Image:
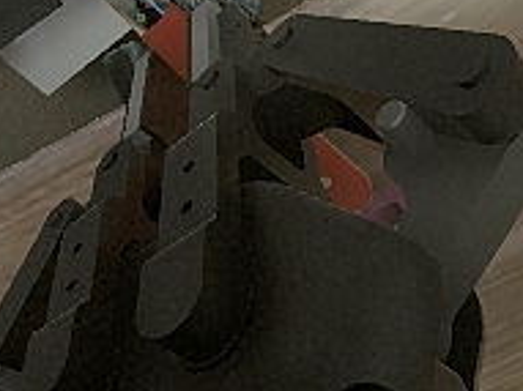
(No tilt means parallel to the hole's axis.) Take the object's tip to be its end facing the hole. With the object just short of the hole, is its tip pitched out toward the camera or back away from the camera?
Back away from the camera
